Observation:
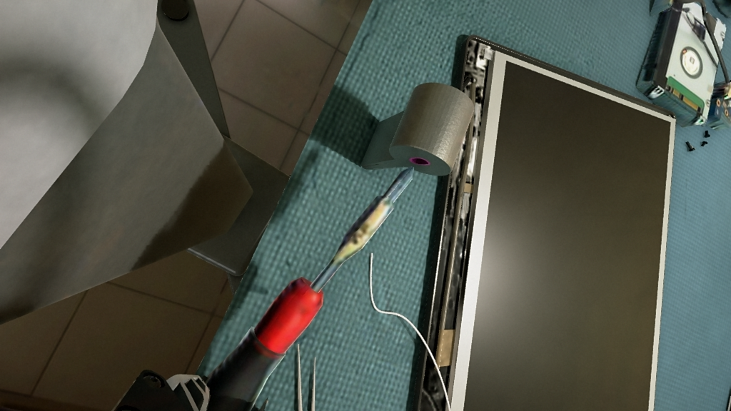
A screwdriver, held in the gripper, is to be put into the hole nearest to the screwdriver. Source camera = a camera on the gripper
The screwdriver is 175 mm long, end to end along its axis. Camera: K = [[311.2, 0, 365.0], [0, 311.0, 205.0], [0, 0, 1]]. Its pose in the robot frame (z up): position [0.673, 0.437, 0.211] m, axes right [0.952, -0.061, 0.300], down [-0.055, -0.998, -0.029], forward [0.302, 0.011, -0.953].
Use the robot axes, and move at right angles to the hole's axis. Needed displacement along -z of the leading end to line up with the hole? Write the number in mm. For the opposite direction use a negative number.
-4

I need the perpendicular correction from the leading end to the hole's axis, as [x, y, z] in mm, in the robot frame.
[0.5, -0.3, 3.9]

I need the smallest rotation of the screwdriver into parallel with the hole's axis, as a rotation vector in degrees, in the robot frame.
[-7, 4, 13]

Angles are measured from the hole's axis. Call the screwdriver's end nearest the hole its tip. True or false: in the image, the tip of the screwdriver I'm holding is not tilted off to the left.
True

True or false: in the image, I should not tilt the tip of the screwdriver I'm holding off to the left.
False

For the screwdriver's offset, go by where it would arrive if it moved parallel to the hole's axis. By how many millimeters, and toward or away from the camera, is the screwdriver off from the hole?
3 mm away from the camera.

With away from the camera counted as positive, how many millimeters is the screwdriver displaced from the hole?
3 mm

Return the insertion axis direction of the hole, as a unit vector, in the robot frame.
[0.45, 0.89, 0.00]

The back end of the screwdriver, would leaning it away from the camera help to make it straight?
No

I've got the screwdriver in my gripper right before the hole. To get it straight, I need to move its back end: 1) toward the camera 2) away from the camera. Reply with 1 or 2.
1

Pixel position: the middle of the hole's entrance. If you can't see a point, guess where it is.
(419, 161)

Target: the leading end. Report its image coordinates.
(412, 166)

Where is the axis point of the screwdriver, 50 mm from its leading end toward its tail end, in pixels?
(349, 252)

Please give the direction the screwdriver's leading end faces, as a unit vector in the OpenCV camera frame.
[0.59, -0.80, 0.07]

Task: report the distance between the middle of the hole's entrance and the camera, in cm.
14.8 cm

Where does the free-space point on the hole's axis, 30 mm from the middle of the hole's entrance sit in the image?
(395, 220)

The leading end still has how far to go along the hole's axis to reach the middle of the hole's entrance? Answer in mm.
2 mm

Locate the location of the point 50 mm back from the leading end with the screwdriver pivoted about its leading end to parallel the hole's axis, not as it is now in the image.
(373, 265)

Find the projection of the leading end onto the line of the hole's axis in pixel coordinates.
(417, 166)

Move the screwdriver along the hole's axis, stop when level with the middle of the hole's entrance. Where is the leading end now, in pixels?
(414, 162)

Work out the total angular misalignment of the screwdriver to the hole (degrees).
15 degrees
